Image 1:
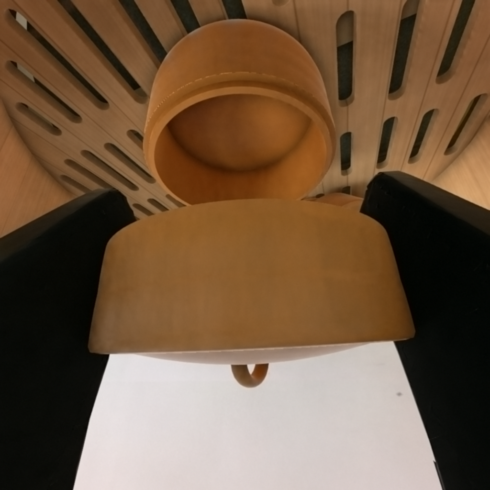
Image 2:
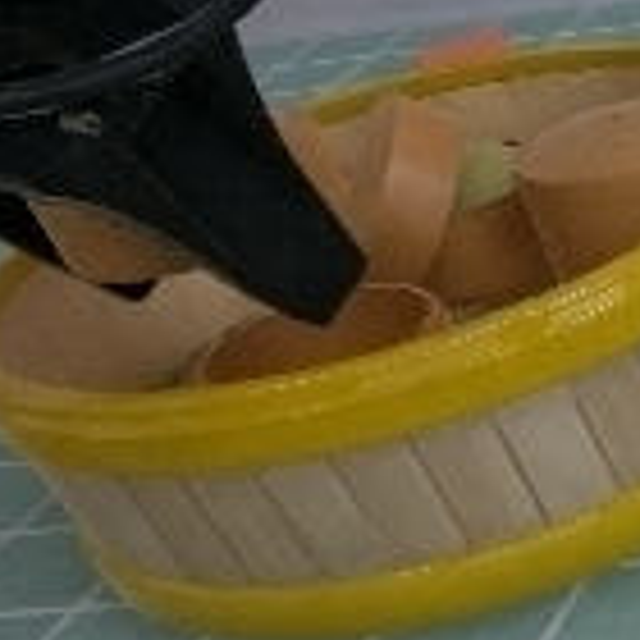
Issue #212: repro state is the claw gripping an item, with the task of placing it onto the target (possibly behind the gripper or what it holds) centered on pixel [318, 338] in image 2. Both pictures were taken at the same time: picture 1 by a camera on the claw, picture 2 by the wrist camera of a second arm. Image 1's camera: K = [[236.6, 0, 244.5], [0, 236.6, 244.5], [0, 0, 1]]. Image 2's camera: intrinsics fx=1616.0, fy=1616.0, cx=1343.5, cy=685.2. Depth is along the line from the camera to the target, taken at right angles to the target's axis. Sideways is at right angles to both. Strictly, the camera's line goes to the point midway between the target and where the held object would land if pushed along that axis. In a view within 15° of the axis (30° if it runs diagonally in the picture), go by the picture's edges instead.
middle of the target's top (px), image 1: (241, 173)
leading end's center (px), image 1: (247, 265)
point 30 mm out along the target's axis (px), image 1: (244, 257)
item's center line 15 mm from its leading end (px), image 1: (250, 329)
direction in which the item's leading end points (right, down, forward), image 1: [-0.04, -0.93, 0.36]
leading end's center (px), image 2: (213, 225)
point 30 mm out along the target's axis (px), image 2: (253, 230)
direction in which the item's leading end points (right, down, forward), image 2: [0.11, 0.77, 0.63]
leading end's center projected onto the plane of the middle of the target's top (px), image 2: (291, 352)
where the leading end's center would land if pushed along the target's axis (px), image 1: (242, 157)

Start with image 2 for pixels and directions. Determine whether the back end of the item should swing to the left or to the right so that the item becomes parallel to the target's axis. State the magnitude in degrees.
1.3° left

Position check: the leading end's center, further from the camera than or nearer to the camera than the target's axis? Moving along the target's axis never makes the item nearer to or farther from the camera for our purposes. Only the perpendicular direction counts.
nearer

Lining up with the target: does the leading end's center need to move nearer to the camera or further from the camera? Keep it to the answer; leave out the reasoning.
further
